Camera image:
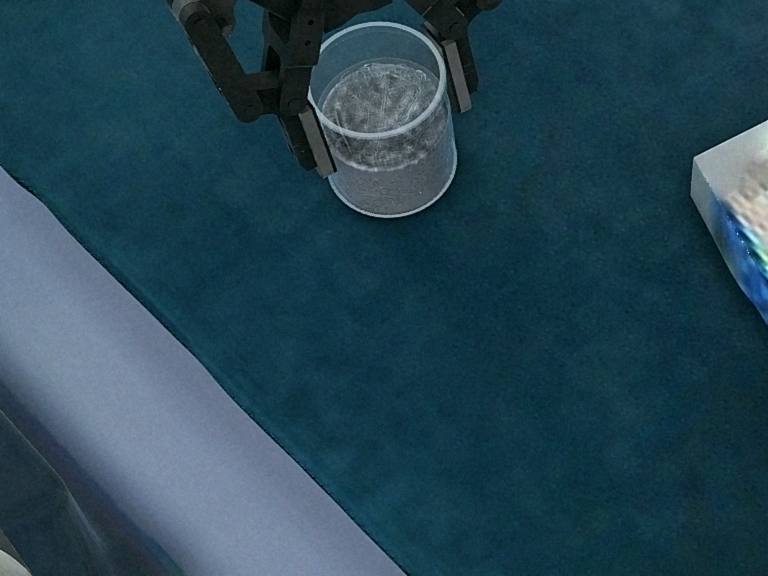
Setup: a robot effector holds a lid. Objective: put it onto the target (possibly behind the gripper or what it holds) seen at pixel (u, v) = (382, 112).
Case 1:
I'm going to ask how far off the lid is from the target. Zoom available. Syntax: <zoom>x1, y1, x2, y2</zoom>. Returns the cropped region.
<zoom>270, 0, 510, 240</zoom>
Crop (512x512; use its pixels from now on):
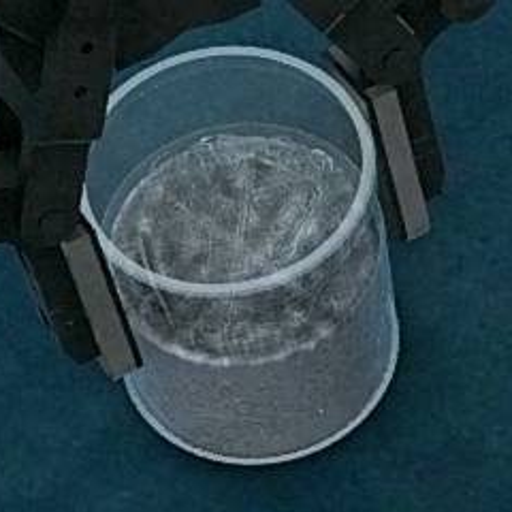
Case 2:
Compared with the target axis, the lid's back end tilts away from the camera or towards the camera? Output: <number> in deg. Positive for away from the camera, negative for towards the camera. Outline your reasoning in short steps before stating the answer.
If it were straight, the lid would be seen about 34° from end-on
It's seen about 35° from end-on
Its back end leans 35 - 34 = 1° away from the camera, so its leading end points towards the camera
=> 1
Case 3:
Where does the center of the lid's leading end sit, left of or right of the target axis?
left
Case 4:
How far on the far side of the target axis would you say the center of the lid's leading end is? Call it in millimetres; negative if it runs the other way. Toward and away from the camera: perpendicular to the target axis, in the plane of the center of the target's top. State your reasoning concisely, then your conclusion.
Leading end at [226, 188], target at [240, 240]
Gap along the axis ≈ 15.3 mm
Pushed straight on, it lands at [234, 230]
Its miss has a component of 10.5 px away from the camera
Scale that way ≈ 4.18 px/mm
Offset = 10.5 / 4.18 = 2.5 mm
=> 2.5
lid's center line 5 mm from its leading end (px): [224, 173]
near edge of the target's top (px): [262, 362]
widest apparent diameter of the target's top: 291 px
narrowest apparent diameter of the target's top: 241 px
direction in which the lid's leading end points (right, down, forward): [0.09, 0.49, 0.87]
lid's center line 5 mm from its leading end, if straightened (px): [224, 174]
